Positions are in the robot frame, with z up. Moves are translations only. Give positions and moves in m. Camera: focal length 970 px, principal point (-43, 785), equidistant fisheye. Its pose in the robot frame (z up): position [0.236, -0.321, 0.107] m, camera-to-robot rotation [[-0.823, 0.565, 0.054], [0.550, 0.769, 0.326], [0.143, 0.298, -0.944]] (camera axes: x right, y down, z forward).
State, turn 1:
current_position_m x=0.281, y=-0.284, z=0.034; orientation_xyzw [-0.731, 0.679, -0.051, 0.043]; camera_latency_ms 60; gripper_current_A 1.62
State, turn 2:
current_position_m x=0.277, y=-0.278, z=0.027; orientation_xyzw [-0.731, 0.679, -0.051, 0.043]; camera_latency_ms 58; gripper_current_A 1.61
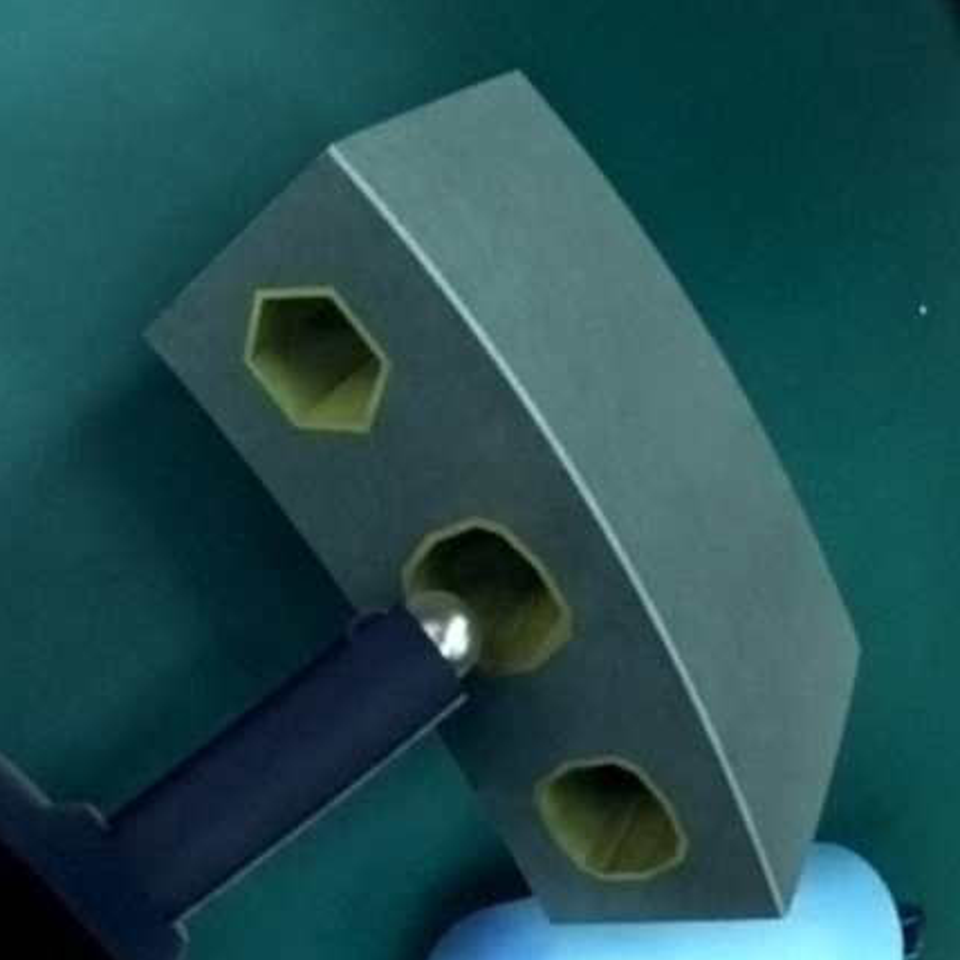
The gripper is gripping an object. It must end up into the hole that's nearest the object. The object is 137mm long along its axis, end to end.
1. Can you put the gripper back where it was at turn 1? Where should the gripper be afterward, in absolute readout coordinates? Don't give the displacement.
x=0.281, y=-0.284, z=0.034

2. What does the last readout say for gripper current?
1.61 A

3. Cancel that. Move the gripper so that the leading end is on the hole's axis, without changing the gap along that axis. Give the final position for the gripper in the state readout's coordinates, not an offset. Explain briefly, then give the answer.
Now at x=0.277, y=-0.278, z=0.027
Move by x=0.000, y=0.001, z=0.000
x: 0.277 + 0.000 = 0.277
y: -0.278 + 0.001 = -0.277
z: 0.027 + 0.000 = 0.027
Final answer: x=0.277, y=-0.277, z=0.027

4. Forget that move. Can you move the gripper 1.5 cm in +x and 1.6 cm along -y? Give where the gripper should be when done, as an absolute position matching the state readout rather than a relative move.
x=0.292, y=-0.294, z=0.027
